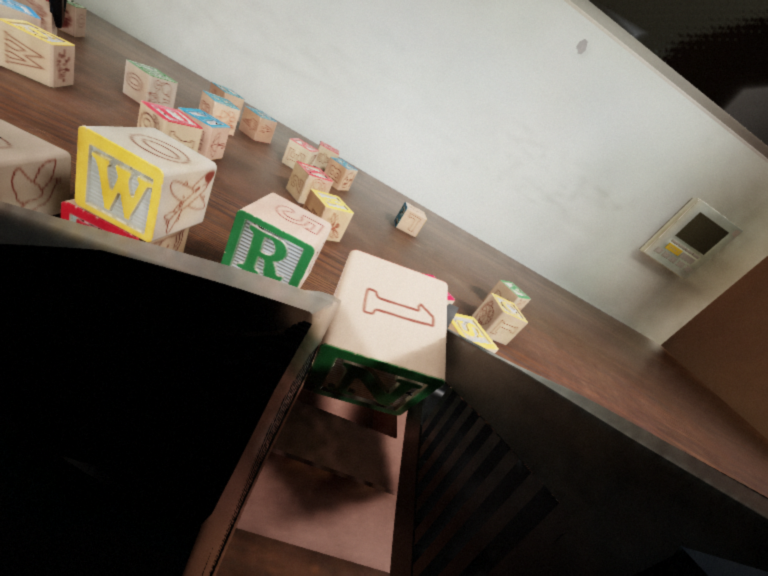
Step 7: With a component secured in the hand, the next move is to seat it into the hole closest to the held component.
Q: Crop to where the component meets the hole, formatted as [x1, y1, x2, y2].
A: [180, 250, 440, 510]
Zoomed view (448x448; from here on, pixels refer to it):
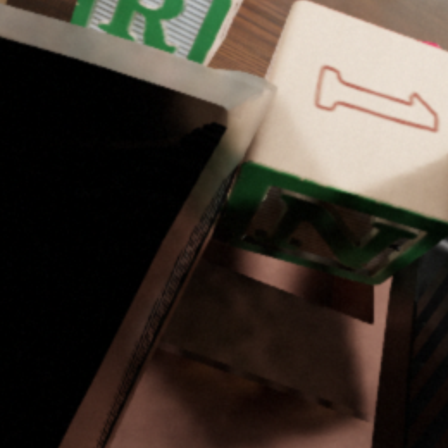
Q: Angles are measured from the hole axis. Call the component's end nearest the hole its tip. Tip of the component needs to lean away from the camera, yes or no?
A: No
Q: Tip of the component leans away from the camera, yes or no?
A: Yes
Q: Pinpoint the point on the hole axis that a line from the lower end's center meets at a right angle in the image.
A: (313, 182)
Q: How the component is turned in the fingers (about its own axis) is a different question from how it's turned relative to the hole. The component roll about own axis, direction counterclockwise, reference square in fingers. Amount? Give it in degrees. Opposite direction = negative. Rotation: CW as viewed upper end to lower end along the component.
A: +3
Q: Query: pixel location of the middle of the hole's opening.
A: (294, 210)
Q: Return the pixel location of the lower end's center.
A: (313, 184)
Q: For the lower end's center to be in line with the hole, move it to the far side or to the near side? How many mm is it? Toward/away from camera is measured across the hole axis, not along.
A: 0.6 mm to the far side
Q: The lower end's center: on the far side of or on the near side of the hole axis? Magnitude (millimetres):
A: 0.6 mm to the near side
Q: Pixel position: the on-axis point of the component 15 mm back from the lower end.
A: (339, 147)
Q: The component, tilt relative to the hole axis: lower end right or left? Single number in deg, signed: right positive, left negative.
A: 0
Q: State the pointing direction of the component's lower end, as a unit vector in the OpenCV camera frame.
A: [-0.33, 0.57, 0.75]
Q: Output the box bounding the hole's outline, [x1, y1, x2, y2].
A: [178, 118, 374, 325]
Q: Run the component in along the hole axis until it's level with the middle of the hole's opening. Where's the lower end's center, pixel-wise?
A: (294, 212)
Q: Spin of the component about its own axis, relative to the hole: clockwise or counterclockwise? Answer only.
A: Counterclockwise
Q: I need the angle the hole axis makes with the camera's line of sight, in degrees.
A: 48
